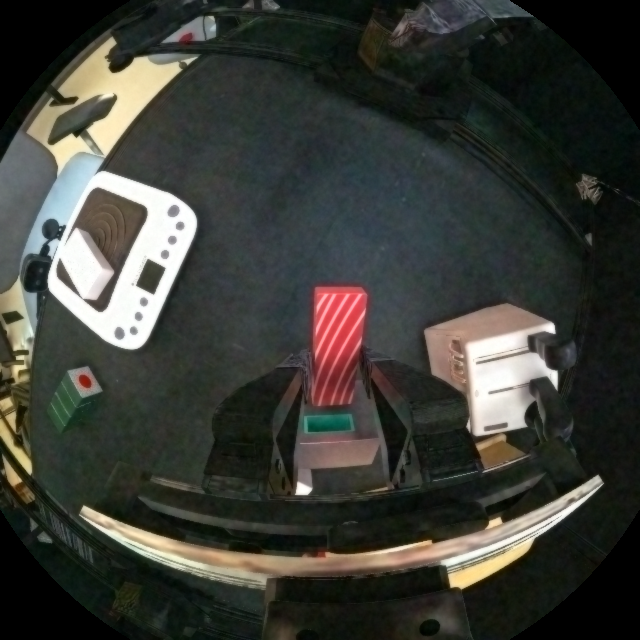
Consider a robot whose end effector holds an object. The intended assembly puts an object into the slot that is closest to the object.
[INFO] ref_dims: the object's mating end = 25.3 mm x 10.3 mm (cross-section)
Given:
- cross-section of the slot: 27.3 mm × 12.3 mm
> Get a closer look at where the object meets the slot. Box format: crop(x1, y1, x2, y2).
crop(220, 230, 440, 450)
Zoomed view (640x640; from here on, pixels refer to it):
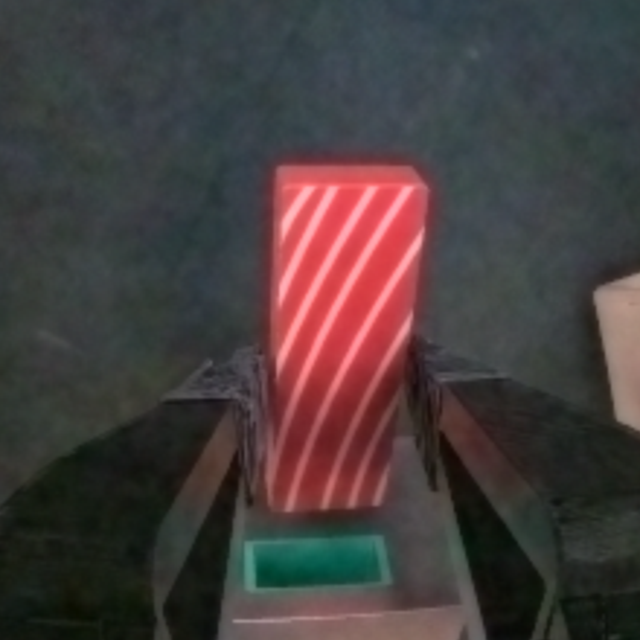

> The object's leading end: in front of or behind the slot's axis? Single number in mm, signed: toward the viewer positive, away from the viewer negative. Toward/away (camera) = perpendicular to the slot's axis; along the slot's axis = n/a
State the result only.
-13

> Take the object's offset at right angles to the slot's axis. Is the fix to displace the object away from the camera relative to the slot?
No

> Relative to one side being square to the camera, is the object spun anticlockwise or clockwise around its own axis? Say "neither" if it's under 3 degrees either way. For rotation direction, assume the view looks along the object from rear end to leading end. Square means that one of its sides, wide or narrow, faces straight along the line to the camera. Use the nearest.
Anticlockwise

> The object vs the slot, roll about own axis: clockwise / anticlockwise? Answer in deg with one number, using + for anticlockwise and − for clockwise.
+2

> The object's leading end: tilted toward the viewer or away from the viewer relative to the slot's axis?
Toward

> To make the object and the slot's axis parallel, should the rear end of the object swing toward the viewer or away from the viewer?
Toward
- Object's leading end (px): [324, 494]
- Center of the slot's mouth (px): [316, 563]
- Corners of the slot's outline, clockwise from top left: [253, 543], [374, 538], [382, 581], [255, 588]
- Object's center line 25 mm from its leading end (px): [332, 408]
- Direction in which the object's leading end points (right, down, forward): [-0.04, 0.89, 0.46]
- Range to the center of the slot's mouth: 16.8 cm
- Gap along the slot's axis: 9 mm
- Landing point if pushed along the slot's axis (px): [321, 518]
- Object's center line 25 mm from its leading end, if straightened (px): [331, 412]
